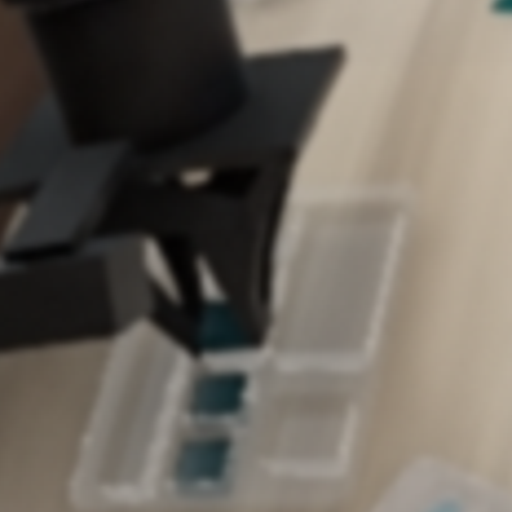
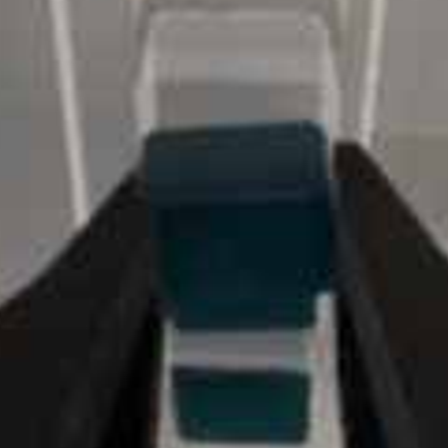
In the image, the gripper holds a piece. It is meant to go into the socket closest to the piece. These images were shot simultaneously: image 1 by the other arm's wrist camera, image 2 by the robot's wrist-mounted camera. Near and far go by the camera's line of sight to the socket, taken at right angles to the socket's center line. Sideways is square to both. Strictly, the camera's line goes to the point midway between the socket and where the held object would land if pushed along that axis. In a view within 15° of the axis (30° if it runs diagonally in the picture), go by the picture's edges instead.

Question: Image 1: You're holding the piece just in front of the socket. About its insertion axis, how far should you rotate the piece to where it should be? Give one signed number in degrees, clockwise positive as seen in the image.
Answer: +7°

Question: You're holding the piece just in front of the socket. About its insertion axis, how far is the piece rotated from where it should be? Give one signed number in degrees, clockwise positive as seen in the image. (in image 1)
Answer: -7°

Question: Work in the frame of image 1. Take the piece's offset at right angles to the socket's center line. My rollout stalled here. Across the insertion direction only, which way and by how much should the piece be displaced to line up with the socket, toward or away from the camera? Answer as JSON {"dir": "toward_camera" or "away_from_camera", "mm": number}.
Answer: {"dir": "away_from_camera", "mm": 2.0}

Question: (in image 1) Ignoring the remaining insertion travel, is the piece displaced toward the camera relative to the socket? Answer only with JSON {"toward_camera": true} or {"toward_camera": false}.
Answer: {"toward_camera": true}

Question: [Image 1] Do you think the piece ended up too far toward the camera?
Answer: Yes

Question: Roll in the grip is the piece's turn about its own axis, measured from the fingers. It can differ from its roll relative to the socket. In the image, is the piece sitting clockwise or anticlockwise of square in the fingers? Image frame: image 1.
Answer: anticlockwise
